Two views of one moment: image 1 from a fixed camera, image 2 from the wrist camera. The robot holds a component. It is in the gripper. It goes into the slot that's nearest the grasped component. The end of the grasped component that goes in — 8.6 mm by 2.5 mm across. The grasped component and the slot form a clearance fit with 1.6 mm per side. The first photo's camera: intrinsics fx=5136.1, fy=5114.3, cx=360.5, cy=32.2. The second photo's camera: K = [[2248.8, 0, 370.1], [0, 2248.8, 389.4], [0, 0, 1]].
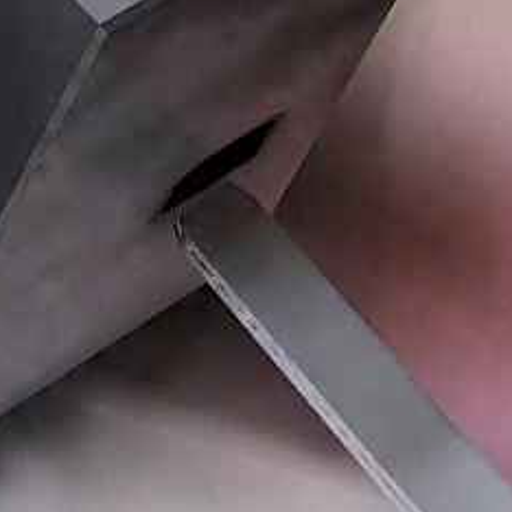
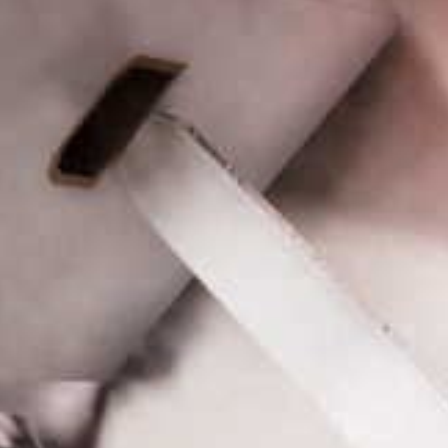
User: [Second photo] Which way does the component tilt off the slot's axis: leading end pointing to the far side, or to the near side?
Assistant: near side
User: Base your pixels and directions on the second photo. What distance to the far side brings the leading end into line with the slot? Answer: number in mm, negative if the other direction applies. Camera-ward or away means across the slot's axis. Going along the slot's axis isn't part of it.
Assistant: -4
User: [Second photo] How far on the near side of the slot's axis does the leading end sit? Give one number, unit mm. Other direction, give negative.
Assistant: -4
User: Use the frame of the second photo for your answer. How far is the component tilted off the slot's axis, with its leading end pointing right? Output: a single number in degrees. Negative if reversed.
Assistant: -8
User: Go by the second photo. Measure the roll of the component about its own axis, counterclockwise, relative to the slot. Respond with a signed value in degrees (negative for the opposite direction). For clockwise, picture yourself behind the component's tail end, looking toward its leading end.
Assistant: -1
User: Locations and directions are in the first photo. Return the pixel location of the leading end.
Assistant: (200, 201)
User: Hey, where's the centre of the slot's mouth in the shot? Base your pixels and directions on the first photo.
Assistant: (218, 165)
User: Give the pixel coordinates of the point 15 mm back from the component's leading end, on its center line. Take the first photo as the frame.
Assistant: (325, 341)
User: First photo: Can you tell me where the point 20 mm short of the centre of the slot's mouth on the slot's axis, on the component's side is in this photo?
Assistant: (391, 341)
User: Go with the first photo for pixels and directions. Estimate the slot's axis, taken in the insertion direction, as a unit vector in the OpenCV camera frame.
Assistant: [-0.68, -0.69, 0.25]
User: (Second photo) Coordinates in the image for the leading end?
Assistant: (137, 141)
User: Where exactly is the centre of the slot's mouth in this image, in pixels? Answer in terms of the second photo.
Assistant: (110, 122)
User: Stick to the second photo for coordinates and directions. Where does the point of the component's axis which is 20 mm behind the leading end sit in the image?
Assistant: (293, 305)
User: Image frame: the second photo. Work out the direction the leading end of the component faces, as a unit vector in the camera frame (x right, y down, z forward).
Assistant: [-0.65, -0.69, 0.31]
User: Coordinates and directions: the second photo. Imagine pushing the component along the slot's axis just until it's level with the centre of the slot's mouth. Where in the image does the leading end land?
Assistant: (134, 136)
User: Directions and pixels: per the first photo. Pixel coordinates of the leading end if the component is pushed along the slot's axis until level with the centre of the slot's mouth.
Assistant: (195, 197)
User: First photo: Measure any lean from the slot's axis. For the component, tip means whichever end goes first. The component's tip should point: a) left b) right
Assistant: a
